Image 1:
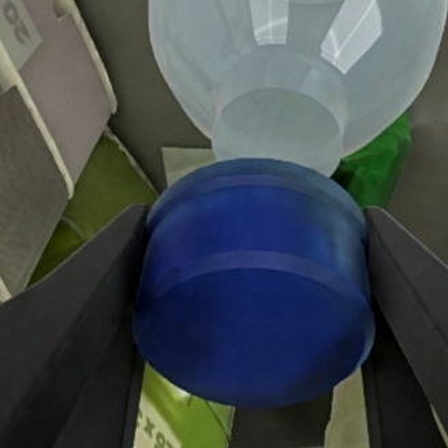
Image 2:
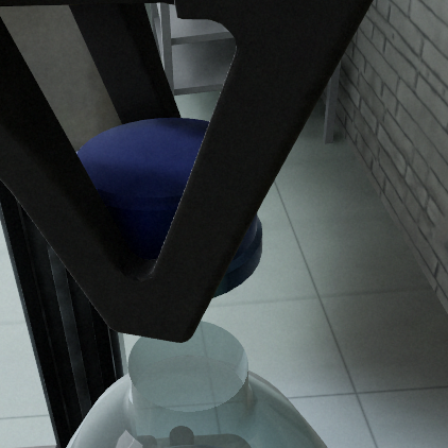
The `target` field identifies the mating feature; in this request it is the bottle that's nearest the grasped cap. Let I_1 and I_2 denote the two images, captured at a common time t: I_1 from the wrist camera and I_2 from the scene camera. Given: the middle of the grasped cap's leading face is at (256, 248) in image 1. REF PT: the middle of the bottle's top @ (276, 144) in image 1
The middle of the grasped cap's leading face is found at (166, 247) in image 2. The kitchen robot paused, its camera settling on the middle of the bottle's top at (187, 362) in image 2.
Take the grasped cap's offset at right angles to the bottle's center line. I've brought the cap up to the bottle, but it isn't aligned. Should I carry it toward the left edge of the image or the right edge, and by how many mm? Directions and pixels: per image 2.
The right edge, 2.7 mm
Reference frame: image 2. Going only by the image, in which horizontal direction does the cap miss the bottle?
Leftward
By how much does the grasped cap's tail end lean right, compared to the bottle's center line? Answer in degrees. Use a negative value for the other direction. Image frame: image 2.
1
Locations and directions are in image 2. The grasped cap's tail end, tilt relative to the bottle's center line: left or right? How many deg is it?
1° right
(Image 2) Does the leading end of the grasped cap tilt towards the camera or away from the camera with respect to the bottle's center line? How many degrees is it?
5° towards
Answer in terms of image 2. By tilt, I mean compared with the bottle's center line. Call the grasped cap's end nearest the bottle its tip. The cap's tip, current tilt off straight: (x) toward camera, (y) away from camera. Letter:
x
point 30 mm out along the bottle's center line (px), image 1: (261, 249)
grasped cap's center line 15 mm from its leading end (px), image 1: (253, 319)
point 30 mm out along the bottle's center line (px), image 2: (180, 257)
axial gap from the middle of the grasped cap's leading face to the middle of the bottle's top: 32.8 mm
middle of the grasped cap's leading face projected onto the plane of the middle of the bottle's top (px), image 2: (174, 362)
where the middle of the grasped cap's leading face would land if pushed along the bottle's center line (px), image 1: (274, 133)
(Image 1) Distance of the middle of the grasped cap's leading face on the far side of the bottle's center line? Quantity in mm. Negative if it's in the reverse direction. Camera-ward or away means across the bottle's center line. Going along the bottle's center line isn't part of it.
-2.5
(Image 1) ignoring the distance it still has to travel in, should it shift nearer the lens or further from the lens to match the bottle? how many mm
further from the lens, 2.5 mm
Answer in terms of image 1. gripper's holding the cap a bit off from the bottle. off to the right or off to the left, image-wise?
to the left
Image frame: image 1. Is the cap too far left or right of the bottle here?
left
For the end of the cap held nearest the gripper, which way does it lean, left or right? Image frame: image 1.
right
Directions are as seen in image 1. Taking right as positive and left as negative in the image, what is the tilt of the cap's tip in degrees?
-5°
